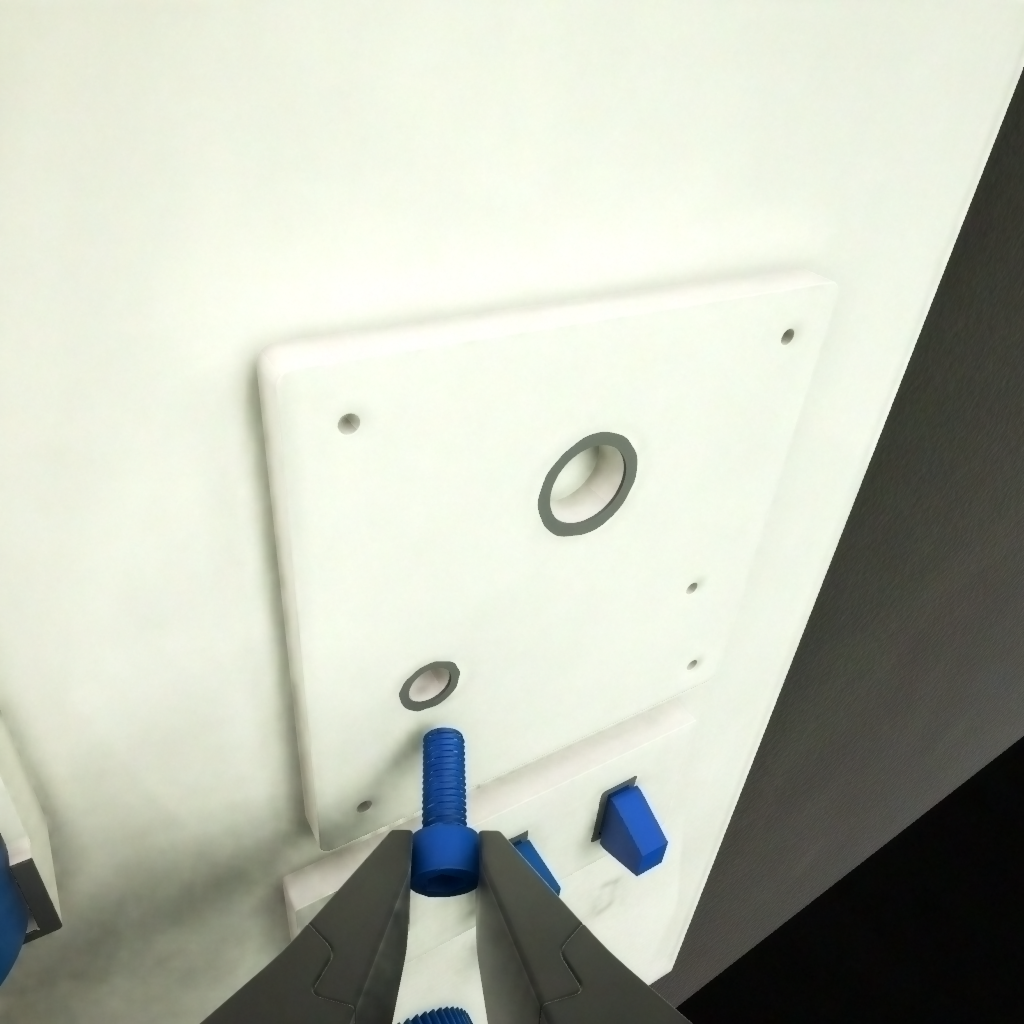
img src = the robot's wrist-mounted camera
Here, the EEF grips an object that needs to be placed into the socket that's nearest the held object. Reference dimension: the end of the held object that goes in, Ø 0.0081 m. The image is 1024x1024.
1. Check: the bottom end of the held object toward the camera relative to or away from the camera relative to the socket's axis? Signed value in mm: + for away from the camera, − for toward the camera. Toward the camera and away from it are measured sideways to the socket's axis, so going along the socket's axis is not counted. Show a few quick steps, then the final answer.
Leading end at [443, 738], socket at [430, 686]
Gap along the axis ≈ 5.4 mm
Pushed straight in, it lands at [431, 719]
Its miss has a component of 28.2 px away from the camera
Scale that way ≈ 3.0 px/mm
Offset = 28.2 / 3.0 = 9.4 mm
Answer: 9.4

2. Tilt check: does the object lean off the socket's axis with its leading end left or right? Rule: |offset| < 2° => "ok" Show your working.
Leading end at [443, 738]
20 mm back along its center line: [444, 838]
If it were straight, that would be at [494, 817]
The difference has a component of 53.2 px left
At about 5.74 px/mm, that's 53.2 / 5.74 = 9.3 mm
Its rear end leans asin(9.3 / 20) = 28° that way, so its leading end points right
Answer: Right
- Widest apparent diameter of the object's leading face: 42 px
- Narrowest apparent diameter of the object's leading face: 22 px
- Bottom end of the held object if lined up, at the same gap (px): [442, 705]
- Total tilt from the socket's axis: 28°
